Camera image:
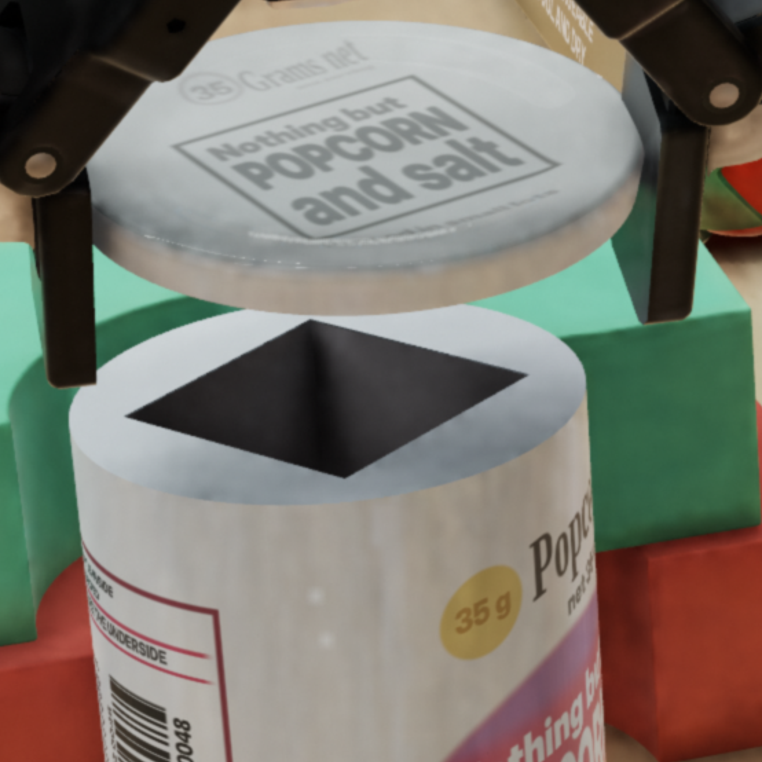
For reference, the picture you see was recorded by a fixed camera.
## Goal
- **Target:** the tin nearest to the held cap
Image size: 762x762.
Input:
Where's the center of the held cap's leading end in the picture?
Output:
(354, 185)
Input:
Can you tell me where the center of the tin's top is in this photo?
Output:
(326, 394)
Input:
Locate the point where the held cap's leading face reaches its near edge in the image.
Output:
(365, 318)
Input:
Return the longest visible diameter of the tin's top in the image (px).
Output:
517 px
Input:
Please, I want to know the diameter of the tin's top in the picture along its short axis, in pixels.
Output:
207 px
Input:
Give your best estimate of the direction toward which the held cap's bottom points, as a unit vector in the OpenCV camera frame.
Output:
[0.03, 0.86, 0.51]
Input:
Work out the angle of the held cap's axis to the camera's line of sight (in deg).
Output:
63.8 degrees
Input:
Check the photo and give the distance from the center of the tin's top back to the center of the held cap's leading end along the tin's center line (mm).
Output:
36 mm
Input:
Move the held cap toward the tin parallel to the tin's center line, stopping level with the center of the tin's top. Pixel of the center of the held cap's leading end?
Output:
(373, 422)
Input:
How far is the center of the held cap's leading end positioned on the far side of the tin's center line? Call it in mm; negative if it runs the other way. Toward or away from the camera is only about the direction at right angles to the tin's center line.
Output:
-11
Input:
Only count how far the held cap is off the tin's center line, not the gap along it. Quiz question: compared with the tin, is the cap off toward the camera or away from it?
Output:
Toward it
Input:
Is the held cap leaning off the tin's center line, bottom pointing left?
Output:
Yes
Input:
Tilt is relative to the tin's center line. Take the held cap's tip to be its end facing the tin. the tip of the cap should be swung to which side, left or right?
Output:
right
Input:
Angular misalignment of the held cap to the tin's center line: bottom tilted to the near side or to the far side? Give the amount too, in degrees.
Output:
Far side, 5.2 degrees
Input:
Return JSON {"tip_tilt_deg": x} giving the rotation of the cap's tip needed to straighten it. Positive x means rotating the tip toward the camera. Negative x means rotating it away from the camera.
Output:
{"tip_tilt_deg": 5.2}
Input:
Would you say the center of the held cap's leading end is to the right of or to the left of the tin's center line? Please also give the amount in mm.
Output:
Right, 6 mm
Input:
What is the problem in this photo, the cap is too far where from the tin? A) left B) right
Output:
B
